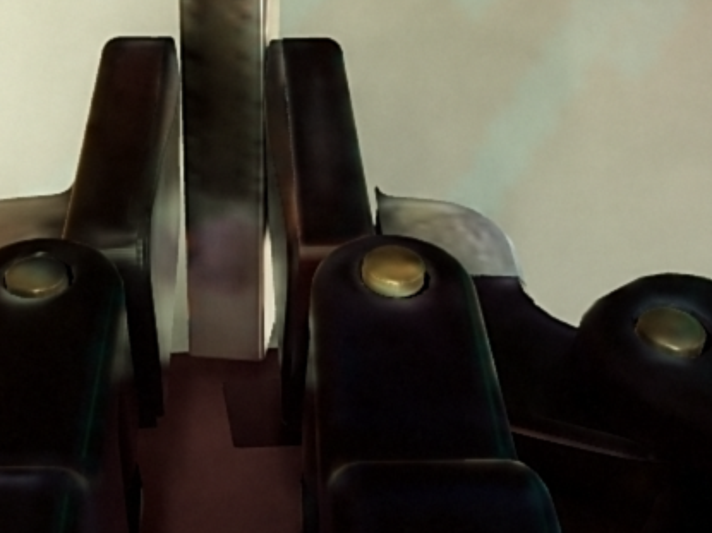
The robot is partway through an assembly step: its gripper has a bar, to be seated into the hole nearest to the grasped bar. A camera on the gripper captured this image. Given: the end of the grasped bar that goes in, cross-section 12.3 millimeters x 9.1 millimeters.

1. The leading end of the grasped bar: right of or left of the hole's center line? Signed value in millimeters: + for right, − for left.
-5.6
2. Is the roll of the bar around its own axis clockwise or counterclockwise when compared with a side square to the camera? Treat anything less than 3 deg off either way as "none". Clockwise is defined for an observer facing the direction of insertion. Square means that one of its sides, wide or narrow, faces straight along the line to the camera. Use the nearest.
Clockwise
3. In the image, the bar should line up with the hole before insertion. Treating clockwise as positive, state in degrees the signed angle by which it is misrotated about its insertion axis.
+14°
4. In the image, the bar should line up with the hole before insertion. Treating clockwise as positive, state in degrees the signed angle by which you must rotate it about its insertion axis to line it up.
-14°
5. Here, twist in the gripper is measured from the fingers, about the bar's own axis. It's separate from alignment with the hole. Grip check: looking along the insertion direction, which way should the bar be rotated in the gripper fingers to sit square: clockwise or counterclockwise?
Counterclockwise
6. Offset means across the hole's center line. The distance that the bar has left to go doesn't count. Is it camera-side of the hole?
No.
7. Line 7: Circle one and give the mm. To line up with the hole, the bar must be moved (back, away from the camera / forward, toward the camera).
Forward, toward the camera, 8.3 mm
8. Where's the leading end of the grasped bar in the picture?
(232, 340)
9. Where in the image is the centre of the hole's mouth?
(278, 410)
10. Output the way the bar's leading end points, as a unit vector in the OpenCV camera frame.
[0.00, 0.90, 0.44]
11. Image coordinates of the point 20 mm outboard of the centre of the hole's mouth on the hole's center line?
(281, 254)
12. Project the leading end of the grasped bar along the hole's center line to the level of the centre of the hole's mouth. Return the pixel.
(232, 375)
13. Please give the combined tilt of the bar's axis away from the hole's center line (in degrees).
0 deg
